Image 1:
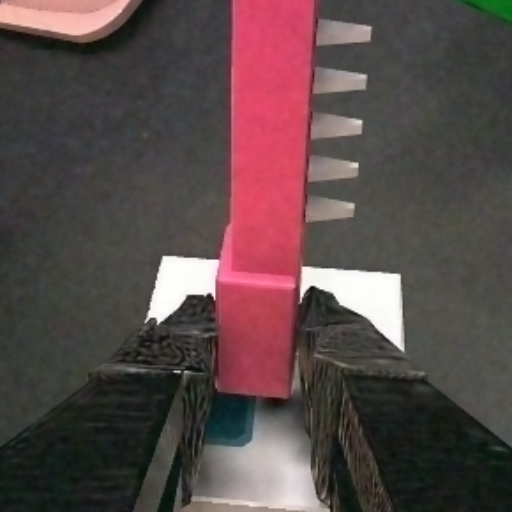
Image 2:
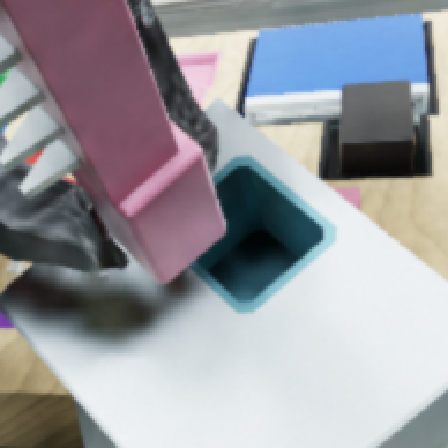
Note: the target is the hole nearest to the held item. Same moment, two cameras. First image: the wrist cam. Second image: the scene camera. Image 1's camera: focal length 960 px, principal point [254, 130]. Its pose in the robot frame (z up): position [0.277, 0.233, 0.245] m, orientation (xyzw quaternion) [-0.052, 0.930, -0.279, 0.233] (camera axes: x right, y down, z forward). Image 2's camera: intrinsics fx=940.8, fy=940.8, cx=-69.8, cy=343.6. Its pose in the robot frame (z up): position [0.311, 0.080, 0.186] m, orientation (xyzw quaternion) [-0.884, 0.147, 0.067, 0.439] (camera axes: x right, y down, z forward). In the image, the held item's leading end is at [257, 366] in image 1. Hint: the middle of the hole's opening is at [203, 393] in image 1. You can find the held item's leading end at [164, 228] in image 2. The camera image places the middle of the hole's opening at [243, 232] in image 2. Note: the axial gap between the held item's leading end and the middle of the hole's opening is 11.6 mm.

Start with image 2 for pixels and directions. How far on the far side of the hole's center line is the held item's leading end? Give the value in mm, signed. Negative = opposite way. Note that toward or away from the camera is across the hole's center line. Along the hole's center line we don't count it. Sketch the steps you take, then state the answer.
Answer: Image 2: leading end at [164, 228], hole at [243, 232]
Image 1: leading end at [257, 366], hole at [203, 393]
Let g be the gap along the axis, d the offset away from image 2's camera, and s the offset to the right in image 2
s ≈ -10.0 mm
In image 2 it looks 3.8 mm out along the axis: 0.42 g + 0.9 d + 0.07 s = 3.8
In image 1 it looks 4.0 mm out along the axis: 0.66 g - 0.65 d + 0.39 s = 4.0
Solving: g = 11.6 mm, d = -0.4 mm
=> -0.4
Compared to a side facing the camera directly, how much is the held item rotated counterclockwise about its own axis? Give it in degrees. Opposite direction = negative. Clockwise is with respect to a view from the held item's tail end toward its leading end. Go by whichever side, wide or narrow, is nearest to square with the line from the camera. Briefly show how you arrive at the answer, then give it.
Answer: Across its leading end, its midline runs from [131, 257] to [197, 200]
Square to the camera, that would run from [124, 247] to [204, 210]
So it's rolled about 18° counterclockwise
=> 18
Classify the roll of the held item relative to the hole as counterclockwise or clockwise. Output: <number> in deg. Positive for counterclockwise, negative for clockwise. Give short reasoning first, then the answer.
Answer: Across its leading end, its midline runs from [131, 257] to [197, 200]
Matched to the hole, that would run from [131, 257] to [197, 199]
So it's rolled about 1° clockwise
=> -1
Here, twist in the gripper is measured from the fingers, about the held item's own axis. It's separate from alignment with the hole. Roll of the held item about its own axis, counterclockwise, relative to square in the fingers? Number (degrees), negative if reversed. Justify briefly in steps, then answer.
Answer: Across its leading end, its midline runs from [131, 257] to [197, 200]
Square in the fingers, that would run from [133, 259] to [194, 197]
So it's rolled about 5° clockwise
=> -5
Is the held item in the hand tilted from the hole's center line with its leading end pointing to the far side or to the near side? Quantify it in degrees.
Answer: Far side, 1 degree
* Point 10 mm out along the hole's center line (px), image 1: [202, 352]
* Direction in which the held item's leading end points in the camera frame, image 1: [-0.02, 0.84, 0.54]
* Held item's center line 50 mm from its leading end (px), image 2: [67, 18]
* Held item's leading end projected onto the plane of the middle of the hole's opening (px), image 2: [179, 260]
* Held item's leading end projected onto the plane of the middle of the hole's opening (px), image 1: [256, 414]
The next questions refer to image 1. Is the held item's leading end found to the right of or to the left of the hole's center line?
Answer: Right
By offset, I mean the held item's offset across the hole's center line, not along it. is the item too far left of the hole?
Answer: no
